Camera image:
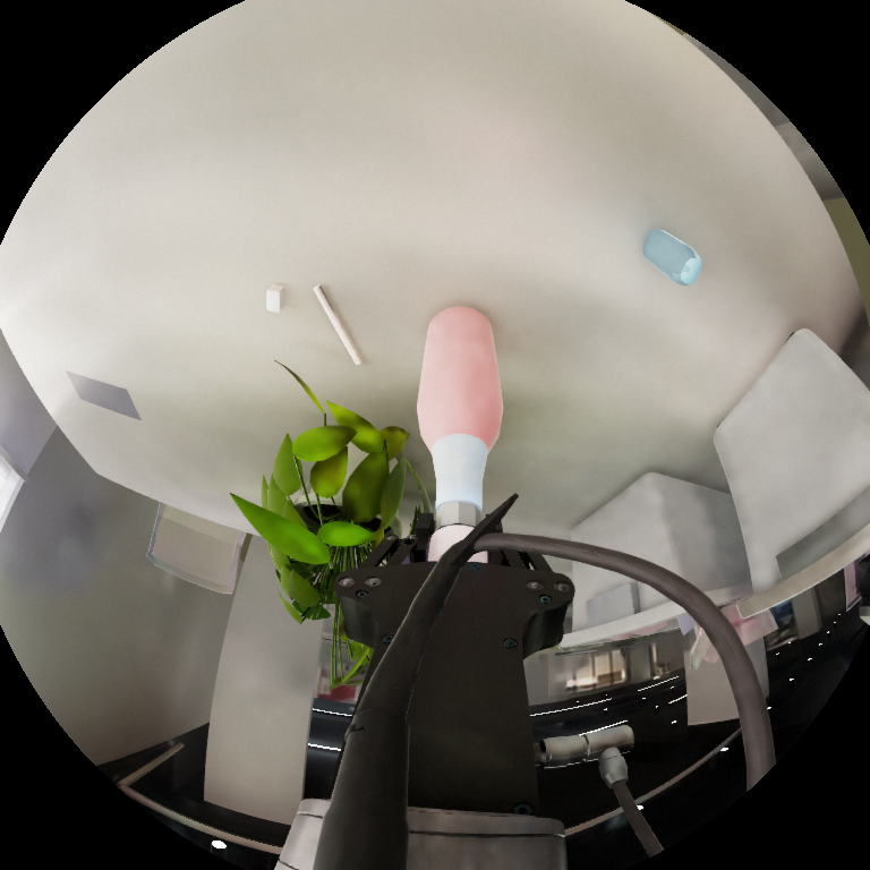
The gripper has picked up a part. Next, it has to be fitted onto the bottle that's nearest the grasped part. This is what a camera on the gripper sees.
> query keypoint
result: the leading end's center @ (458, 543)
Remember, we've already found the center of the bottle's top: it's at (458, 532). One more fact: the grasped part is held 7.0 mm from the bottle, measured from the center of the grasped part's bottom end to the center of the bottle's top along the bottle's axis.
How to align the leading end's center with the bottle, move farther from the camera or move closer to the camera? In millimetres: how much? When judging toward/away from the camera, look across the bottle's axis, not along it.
Farther, 2 mm
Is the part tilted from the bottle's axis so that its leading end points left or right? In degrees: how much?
Right, 0.8°
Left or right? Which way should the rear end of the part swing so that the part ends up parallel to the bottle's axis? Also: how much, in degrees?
Right, 0.8°
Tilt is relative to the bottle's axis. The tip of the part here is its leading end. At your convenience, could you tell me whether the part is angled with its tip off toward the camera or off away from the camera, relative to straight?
Away
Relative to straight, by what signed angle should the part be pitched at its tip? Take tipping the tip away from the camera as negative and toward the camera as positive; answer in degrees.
+15.0°
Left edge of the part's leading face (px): (430, 542)
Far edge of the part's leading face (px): (458, 558)
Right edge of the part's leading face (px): (487, 543)
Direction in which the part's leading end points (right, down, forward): [0.08, -0.56, 0.82]
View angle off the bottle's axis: 66.4°
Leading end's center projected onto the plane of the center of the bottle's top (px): (458, 531)
